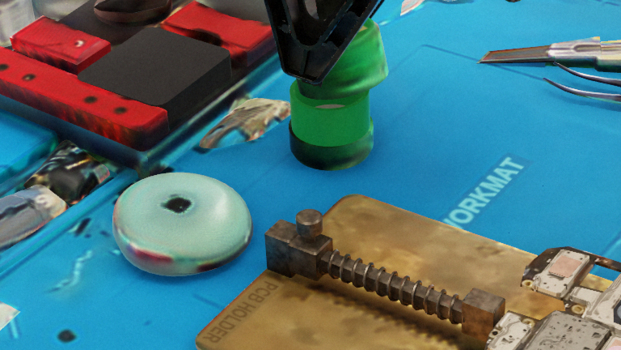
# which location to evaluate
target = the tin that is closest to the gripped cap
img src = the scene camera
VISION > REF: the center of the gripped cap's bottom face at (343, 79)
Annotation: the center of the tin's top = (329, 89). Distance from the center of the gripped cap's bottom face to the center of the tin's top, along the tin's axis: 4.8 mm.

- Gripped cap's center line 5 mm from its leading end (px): (340, 65)
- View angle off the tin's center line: 58 degrees
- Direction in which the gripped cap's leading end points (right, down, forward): [0.22, 0.88, 0.43]
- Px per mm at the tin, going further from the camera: 1.6
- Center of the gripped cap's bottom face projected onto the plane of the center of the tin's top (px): (344, 92)
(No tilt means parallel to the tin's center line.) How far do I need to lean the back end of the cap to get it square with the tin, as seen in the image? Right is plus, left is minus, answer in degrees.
10°
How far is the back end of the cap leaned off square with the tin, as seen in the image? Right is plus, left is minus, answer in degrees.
-10°
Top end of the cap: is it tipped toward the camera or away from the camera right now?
away
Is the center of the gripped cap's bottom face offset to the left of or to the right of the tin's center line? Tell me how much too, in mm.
4.7 mm right
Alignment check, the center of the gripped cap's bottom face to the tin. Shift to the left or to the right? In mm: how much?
4.7 mm left
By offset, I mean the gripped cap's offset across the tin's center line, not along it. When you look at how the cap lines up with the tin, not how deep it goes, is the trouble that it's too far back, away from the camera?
No
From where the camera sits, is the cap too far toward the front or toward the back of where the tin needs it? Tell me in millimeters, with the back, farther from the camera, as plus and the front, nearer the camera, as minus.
-2.2 mm
